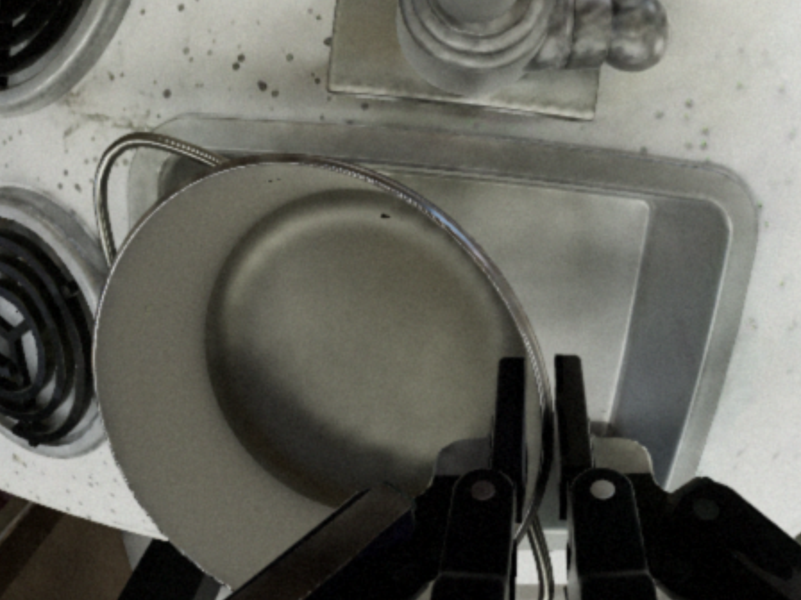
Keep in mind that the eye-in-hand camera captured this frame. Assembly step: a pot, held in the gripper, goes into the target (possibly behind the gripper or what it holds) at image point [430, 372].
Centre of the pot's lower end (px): [358, 358]
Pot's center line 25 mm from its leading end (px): [333, 380]
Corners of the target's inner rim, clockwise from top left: [158, 147], [737, 203], [652, 527], [187, 492]
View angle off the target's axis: 26°
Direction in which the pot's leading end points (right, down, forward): [0.08, -0.10, 0.99]
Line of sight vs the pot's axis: 24°
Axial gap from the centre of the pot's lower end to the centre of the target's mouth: 23.6 mm
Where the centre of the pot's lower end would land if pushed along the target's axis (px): [367, 332]
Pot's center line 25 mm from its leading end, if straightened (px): [346, 392]
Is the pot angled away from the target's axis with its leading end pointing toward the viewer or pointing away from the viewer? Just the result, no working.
Away
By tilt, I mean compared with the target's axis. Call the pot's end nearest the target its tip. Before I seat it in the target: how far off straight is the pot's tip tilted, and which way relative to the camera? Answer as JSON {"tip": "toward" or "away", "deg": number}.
{"tip": "away", "deg": 7}
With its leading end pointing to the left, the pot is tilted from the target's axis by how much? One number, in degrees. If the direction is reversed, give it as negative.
-11
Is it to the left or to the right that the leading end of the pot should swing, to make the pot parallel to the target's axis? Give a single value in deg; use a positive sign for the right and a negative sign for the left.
-11
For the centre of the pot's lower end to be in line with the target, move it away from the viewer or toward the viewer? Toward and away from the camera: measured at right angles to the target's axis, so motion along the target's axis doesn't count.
Away
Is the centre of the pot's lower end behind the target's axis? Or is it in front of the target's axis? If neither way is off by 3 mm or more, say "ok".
In front
